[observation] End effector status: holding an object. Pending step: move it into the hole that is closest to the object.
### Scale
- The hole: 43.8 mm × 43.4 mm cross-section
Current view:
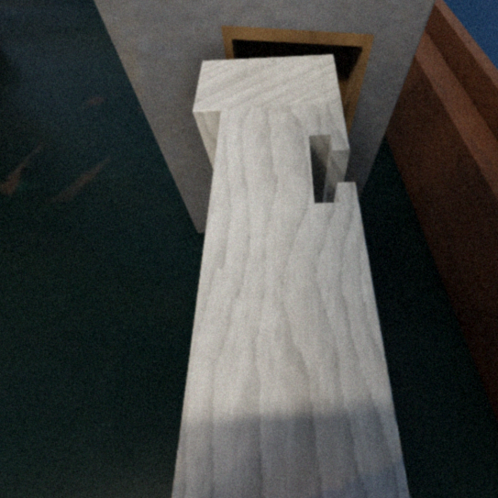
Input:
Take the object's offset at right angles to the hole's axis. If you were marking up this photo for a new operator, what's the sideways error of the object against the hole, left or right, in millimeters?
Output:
Left, 8.5 mm

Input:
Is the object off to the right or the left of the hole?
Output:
It's off to the left.

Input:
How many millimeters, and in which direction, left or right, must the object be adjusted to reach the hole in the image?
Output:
8.5 mm, right

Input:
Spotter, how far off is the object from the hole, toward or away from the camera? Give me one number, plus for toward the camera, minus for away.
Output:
+1.0 mm

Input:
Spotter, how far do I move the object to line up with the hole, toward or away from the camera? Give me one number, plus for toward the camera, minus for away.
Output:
-1.0 mm

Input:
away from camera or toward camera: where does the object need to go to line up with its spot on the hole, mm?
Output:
away from camera, 1.0 mm

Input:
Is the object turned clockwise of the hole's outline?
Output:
No.

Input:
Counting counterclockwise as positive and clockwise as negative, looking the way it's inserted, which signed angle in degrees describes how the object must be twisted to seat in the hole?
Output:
-4°

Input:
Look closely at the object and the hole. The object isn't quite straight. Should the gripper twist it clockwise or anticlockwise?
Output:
clockwise
